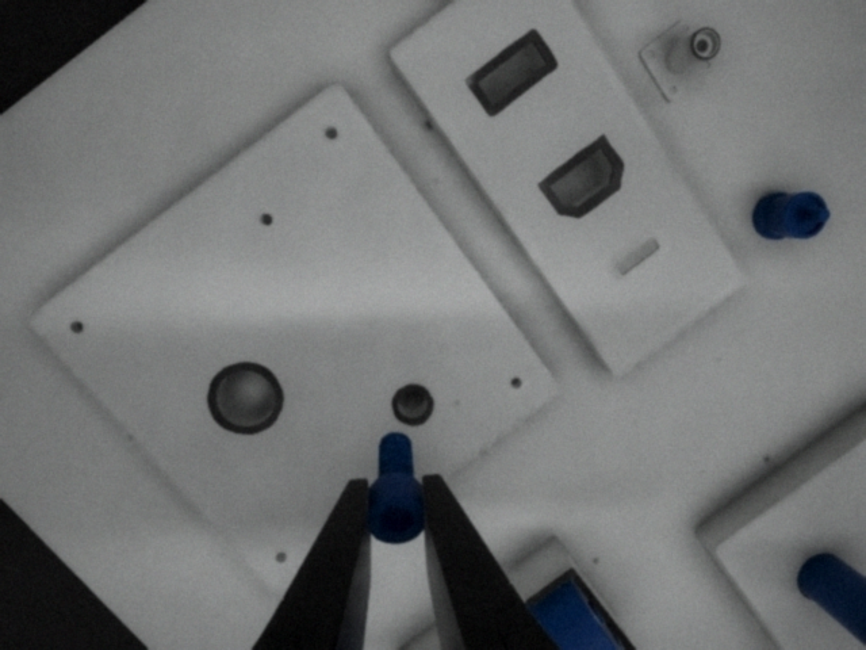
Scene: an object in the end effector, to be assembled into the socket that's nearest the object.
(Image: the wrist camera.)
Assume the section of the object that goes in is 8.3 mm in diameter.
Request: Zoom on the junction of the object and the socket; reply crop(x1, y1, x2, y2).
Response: crop(310, 370, 500, 560)
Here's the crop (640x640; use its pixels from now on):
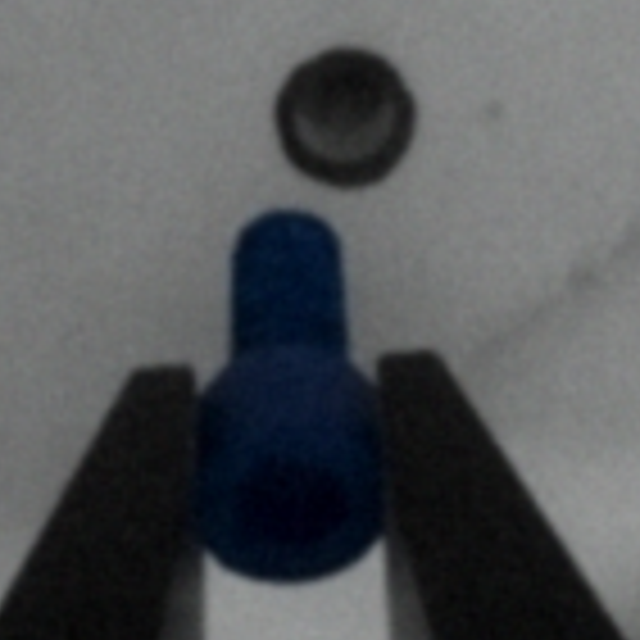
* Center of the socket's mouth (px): (345, 119)
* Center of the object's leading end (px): (286, 251)
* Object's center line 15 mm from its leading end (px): (289, 371)
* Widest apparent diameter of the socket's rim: 98 px
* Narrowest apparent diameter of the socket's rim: 94 px
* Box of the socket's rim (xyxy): [296, 71, 394, 166]
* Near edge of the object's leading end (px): (280, 204)
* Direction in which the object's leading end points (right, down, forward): [-0.08, -0.37, 0.93]
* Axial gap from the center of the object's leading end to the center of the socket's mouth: 28.2 mm
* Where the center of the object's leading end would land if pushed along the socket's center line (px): (280, 141)
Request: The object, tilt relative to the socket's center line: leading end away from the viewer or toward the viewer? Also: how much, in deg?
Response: Toward, 12.6°
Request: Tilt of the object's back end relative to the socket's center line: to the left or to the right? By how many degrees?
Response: Left, 1.5°
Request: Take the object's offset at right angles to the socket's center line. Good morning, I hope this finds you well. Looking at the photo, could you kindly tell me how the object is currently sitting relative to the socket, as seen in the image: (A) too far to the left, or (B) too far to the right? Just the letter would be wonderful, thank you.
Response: A
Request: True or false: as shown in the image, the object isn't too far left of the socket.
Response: False
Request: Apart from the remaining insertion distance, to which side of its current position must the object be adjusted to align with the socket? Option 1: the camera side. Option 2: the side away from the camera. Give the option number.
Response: 1
